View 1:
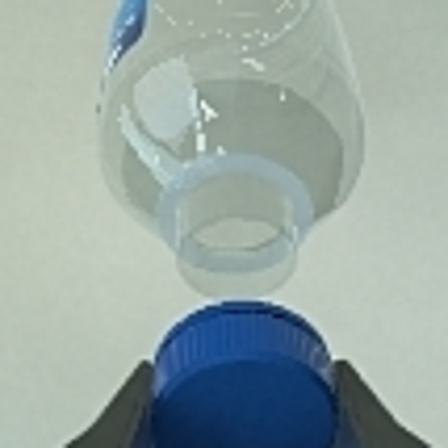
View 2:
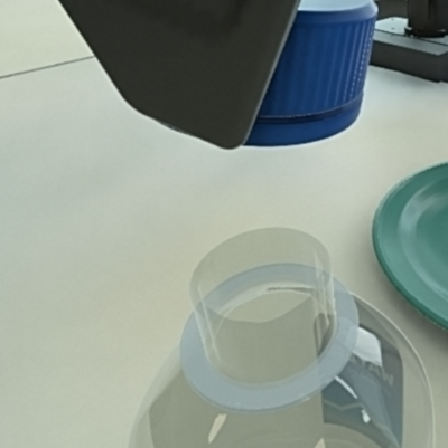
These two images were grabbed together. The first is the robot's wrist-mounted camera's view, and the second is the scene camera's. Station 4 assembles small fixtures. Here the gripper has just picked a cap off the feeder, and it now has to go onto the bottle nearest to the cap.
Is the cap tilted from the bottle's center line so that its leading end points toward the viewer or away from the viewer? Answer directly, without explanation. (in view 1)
Away

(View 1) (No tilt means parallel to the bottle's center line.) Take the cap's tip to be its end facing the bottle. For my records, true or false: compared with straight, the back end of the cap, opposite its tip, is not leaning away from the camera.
True

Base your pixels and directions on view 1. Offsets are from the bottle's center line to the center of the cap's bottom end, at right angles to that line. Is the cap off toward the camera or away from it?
toward
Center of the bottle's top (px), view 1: (237, 258)
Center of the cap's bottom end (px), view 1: (242, 373)
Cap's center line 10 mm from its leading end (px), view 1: (244, 410)
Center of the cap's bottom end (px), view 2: (253, 92)
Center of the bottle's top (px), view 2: (261, 271)
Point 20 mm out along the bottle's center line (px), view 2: (244, 171)
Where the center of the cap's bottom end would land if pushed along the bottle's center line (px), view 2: (280, 271)
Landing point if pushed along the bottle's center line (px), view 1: (236, 246)

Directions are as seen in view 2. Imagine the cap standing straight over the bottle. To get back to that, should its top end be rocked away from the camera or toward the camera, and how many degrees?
Away from the camera, 5 degrees.

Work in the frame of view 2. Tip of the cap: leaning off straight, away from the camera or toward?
Away

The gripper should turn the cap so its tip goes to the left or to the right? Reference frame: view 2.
So the tip goes to the right.

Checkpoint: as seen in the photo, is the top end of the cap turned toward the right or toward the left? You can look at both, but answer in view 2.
right
